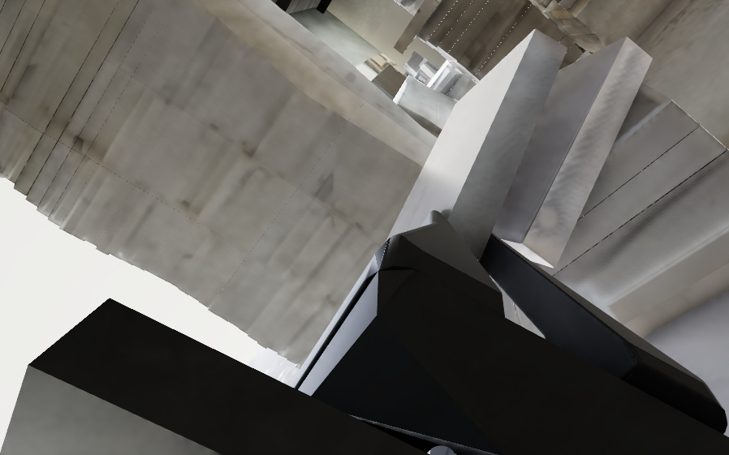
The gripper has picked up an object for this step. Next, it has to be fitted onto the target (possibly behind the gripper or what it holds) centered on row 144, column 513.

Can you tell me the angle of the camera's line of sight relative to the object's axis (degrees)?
75

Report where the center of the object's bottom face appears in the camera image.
(471, 173)

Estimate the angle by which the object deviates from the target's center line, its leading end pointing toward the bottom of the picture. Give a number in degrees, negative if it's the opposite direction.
-7

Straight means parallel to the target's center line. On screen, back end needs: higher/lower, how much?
Higher, 7°

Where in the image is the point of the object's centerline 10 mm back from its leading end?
(453, 163)

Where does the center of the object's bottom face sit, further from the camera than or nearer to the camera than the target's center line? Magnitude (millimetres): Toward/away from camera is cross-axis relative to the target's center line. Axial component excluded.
10.9 mm nearer

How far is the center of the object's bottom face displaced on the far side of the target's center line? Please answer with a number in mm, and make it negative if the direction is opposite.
-10.9

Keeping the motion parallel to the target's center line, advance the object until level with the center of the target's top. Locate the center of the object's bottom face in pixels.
(490, 187)

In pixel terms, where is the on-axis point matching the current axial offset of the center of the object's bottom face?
(496, 131)

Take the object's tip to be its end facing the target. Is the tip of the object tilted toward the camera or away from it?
toward

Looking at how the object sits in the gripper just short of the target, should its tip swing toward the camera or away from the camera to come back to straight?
Its tip should swing 2° away from the camera.

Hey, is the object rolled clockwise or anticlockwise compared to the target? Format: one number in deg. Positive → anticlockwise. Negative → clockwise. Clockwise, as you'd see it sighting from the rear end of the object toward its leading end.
3

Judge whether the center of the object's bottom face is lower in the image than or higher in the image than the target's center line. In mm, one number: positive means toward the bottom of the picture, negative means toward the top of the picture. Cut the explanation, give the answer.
23.6

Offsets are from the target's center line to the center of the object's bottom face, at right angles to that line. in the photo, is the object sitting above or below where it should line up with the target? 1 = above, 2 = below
2

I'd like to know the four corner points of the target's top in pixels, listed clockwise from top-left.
(510, 94), (631, 32), (521, 243), (429, 223)

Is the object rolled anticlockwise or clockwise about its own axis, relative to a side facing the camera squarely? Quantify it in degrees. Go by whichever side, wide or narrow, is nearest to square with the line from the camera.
18 degrees anticlockwise
